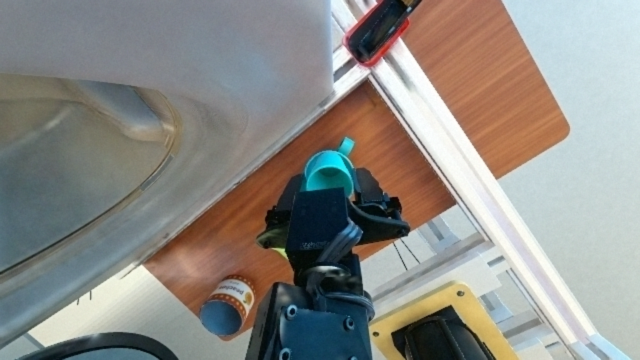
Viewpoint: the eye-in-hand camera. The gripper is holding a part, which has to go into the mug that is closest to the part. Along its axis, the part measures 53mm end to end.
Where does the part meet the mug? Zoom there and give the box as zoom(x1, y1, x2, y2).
zoom(260, 90, 390, 220)
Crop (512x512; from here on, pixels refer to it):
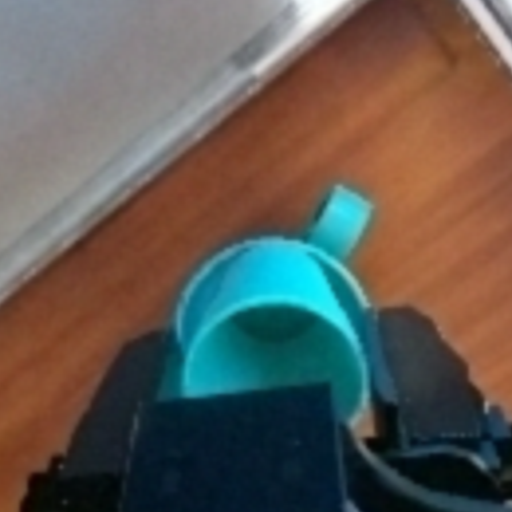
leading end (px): [274, 294]
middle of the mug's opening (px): [272, 339]
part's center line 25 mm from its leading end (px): [274, 331]
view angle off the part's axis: 22°
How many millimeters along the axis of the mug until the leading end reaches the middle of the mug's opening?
Can't tell exactly from nearly end-on: about 0 to 15 mm. A side view would settle it.
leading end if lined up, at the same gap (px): [271, 344]
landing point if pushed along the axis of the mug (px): [275, 291]
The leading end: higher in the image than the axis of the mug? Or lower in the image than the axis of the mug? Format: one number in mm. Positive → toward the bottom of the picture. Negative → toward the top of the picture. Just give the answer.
-14.4
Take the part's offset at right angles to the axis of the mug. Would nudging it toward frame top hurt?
Yes
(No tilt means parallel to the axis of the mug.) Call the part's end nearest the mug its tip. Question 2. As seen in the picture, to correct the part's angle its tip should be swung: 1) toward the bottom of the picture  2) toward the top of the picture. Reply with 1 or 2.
1
